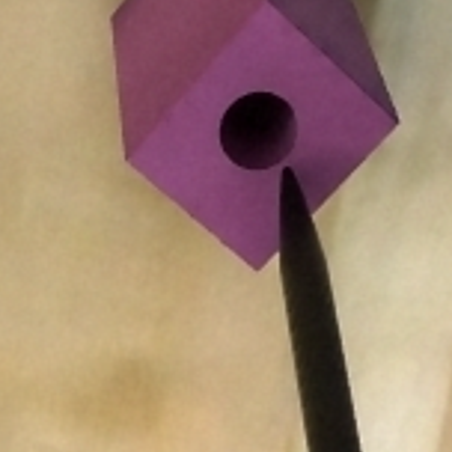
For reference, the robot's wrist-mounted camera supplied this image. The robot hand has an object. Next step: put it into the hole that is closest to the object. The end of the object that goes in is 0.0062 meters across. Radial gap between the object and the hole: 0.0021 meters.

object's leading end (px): (287, 171)
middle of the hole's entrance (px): (258, 131)
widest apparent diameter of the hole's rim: 82 px
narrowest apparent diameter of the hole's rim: 76 px
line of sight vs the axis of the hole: 22°
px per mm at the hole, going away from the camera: 7.4
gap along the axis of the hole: 0.5 mm
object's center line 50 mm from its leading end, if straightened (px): (332, 345)
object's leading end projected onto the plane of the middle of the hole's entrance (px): (286, 170)
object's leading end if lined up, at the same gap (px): (258, 132)
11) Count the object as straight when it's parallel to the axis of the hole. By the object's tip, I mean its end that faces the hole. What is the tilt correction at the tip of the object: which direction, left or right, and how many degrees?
Left, 3°
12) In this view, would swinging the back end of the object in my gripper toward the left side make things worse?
Yes
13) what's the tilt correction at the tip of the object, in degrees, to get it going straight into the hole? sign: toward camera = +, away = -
-11°
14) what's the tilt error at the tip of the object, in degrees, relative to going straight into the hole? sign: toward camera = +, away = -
+11°
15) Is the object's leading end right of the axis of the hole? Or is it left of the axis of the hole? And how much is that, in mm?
right, 2.4 mm
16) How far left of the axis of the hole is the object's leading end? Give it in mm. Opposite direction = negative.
-2.4
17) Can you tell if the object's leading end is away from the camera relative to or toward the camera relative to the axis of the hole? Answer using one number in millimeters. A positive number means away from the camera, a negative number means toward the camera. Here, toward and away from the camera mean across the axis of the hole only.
6.2
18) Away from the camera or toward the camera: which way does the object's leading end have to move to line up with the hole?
toward
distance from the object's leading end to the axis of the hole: 6.6 mm
